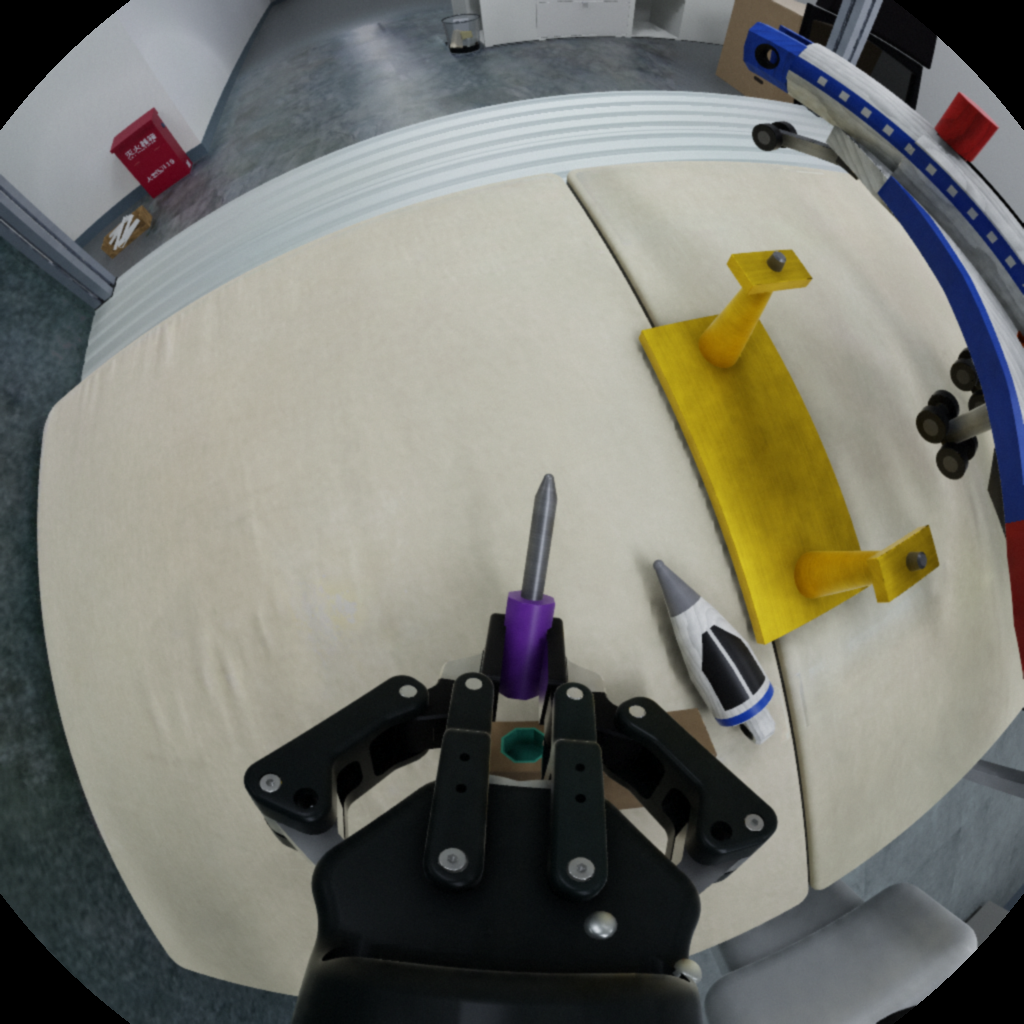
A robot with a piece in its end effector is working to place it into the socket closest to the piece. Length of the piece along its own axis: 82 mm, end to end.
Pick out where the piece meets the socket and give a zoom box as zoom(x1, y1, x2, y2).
zoom(390, 510, 670, 790)
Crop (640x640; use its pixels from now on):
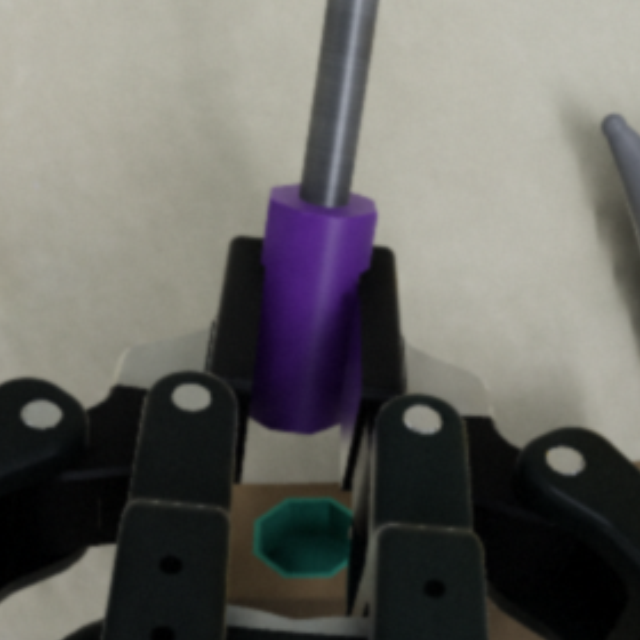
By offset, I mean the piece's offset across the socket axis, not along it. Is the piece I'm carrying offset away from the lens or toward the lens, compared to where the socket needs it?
It's offset away from the lens.
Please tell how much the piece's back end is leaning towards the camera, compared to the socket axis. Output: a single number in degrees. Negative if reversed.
-13.9
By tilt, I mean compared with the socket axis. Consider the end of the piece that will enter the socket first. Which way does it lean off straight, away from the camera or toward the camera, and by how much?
Toward the camera, 13.9°
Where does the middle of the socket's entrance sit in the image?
(308, 536)
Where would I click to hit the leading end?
(290, 409)
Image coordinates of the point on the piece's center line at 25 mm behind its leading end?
(312, 274)
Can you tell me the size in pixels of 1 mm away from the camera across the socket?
3.9
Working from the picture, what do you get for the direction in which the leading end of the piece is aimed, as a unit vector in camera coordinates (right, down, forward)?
[-0.13, 0.99, 0.09]
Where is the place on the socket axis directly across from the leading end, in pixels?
(302, 420)
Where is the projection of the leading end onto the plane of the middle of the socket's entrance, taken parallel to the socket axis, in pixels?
(297, 525)
